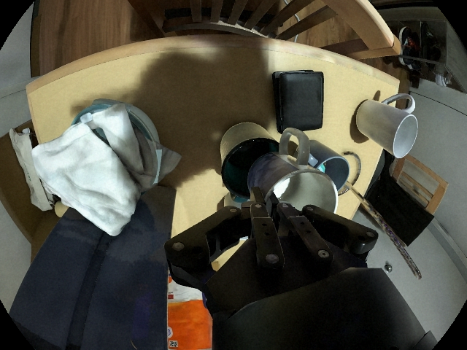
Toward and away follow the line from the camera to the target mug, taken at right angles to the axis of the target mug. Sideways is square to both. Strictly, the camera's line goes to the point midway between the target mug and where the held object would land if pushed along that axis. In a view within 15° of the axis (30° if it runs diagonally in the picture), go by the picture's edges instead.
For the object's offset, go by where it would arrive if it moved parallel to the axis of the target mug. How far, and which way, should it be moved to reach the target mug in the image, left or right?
16.7 mm left

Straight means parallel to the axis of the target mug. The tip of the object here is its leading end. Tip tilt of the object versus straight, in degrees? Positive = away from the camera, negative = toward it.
+15°
